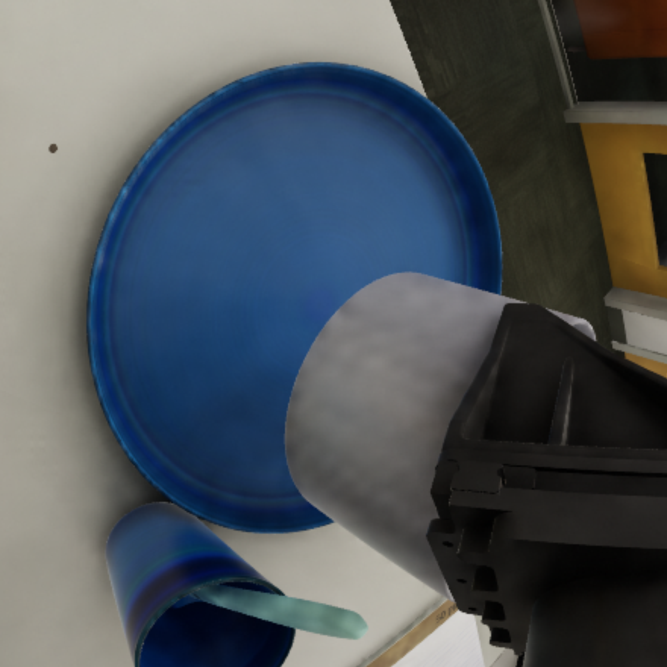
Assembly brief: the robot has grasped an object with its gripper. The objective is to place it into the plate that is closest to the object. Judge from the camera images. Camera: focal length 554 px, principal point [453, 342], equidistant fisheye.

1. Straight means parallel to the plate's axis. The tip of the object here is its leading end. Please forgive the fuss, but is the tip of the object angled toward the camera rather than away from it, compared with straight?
Yes
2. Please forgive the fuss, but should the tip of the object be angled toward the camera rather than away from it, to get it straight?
No
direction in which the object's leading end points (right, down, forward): [-0.83, -0.32, 0.46]
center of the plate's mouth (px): [338, 313]
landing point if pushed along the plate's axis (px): [328, 369]
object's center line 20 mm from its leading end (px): [408, 409]
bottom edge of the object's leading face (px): [328, 500]
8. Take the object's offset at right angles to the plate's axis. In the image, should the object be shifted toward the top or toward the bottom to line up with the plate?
Toward the top
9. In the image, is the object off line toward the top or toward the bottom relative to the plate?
Toward the bottom
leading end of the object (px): [373, 392]
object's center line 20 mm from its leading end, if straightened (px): [402, 406]
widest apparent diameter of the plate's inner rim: 470 px
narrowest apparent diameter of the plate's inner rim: 393 px
